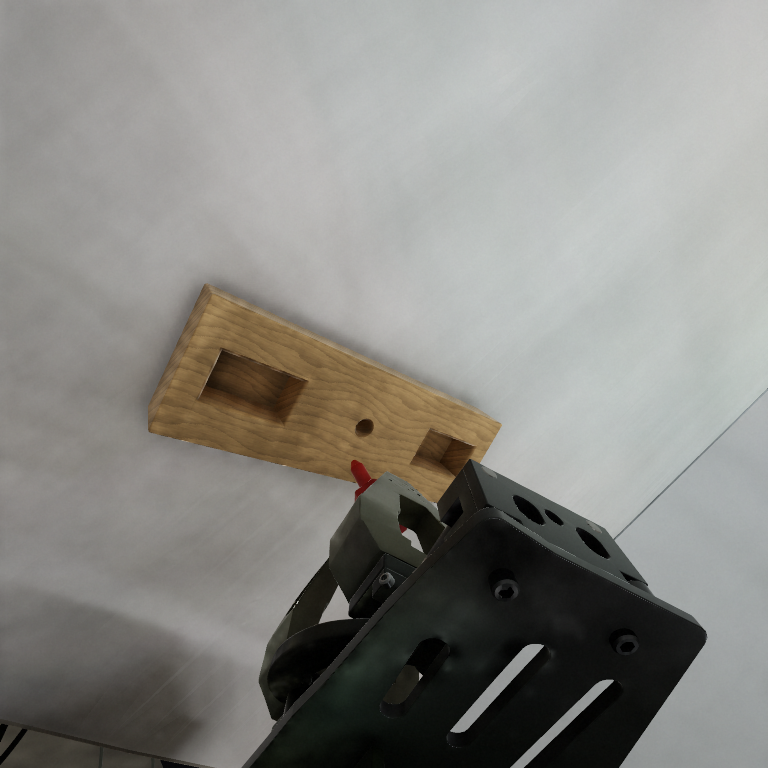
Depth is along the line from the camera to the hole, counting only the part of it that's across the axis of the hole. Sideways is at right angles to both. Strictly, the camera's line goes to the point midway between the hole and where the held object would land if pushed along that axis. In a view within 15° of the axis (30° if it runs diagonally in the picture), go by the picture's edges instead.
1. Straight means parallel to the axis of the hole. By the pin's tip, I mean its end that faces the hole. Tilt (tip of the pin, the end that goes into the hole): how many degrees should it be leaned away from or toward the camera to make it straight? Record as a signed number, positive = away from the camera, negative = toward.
6°
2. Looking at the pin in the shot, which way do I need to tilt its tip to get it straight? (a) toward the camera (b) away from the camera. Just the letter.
b
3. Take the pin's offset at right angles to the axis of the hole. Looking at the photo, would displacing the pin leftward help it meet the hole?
No
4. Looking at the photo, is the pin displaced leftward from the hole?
Yes
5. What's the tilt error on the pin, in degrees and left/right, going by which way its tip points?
6° right
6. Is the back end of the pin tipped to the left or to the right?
left
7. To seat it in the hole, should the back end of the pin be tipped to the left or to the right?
right
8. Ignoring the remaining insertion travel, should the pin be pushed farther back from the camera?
No.
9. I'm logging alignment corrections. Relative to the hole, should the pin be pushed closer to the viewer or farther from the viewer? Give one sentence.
It should be pushed closer to the viewer.
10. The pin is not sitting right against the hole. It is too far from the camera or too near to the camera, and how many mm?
Too far from the camera, by 1.7 mm.
